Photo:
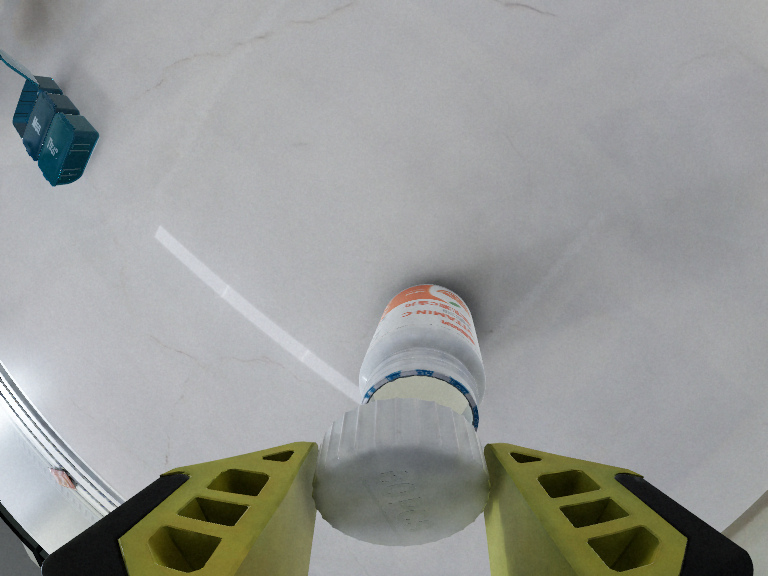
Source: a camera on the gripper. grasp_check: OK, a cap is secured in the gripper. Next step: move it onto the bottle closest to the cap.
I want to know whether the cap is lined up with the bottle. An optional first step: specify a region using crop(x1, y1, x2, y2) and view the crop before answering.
crop(260, 296, 540, 576)
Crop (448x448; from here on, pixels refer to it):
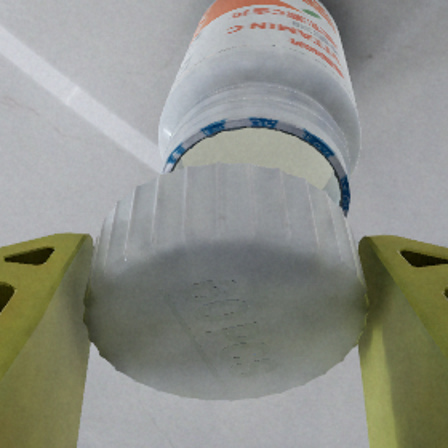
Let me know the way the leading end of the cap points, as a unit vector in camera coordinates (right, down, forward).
[0.02, -0.35, 0.94]
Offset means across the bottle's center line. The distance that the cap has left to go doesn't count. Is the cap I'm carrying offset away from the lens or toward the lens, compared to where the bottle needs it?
It's offset away from the lens.
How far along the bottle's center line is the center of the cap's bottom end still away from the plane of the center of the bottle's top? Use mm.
16.0 mm
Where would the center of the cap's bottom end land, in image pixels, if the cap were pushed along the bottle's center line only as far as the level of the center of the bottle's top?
(233, 204)
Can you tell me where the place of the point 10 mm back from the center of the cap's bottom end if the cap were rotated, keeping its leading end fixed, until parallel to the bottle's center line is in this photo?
(218, 304)
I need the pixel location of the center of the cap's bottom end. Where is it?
(225, 261)
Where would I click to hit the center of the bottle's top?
(253, 203)
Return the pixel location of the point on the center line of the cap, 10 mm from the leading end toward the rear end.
(226, 307)
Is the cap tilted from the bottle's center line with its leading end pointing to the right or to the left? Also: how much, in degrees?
7 degrees left
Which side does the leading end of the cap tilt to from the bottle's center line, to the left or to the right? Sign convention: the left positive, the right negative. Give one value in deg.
7
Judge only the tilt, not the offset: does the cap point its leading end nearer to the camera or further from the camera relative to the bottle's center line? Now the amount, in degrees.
4 degrees nearer
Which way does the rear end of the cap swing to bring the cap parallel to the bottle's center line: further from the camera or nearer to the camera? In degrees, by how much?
4 degrees nearer
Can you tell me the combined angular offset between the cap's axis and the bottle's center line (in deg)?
8
